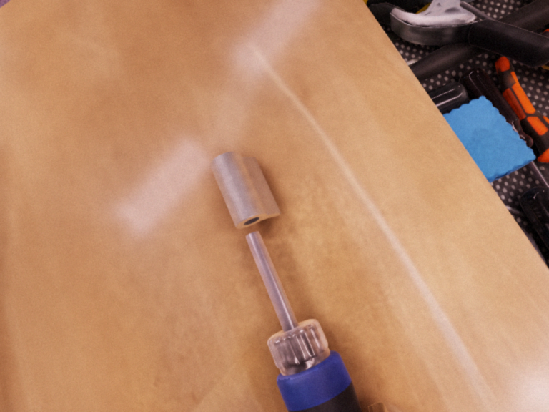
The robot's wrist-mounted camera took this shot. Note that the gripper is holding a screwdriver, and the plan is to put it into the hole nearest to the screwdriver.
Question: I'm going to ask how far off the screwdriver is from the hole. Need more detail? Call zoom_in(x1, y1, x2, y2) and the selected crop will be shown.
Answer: zoom_in(200, 190, 300, 290)
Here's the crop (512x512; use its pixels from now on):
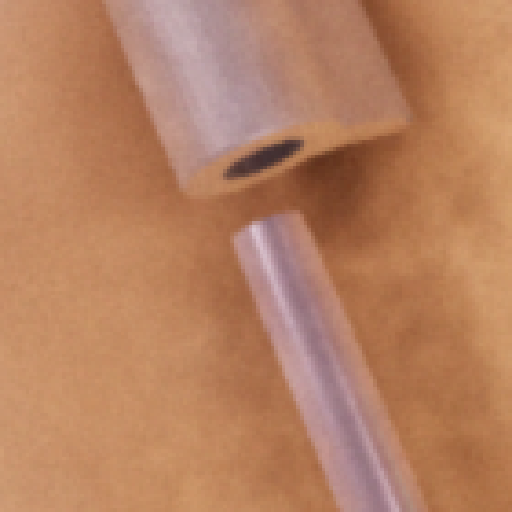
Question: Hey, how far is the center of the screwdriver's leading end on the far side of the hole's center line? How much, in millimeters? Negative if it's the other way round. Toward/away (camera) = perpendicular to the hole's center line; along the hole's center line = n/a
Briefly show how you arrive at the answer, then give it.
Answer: Leading end at [266, 226], hole at [263, 159]
Gap along the axis ≈ 6.5 mm
Pushed straight in, it lands at [242, 169]
Its miss has a component of 0.8 px further from the camera
Scale that way ≈ 2.26 px/mm
Offset = 0.8 / 2.26 = 0.4 mm
So: 0.4
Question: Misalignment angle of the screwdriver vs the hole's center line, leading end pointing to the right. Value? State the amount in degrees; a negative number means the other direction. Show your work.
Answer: Leading end at [266, 226]
30 mm back along its center line: [380, 500]
If it were straight, that would be at [382, 499]
The difference has a component of 2.2 px to the left
At about 10.1 px/mm, that's 2.2 / 10.1 = 0.2 mm
Its tail end leans asin(0.2 / 30) = 0° that way
So: 0
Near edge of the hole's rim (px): [259, 149]
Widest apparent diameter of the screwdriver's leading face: 75 px
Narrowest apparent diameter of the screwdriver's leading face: 15 px
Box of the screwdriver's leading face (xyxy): [231, 209, 300, 242]
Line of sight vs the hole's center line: 76°
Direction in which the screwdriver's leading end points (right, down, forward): [-0.40, -0.88, 0.25]
